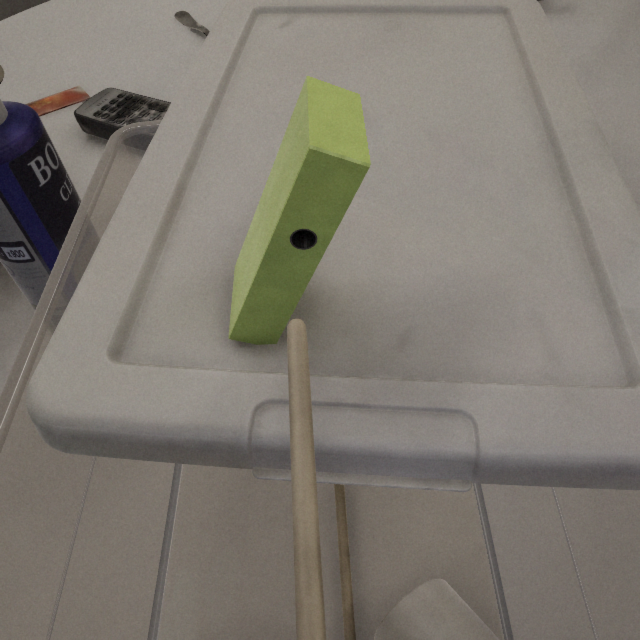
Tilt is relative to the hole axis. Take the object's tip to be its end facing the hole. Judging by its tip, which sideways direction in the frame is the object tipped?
Left
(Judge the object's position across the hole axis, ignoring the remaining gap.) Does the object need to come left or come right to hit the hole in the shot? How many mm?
Right, 2 mm
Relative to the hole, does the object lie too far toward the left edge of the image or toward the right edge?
It lies too far toward the left edge.
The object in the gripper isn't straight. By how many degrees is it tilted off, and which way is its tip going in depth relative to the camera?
3°, tip toward the camera
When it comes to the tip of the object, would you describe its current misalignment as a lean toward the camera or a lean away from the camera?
Toward
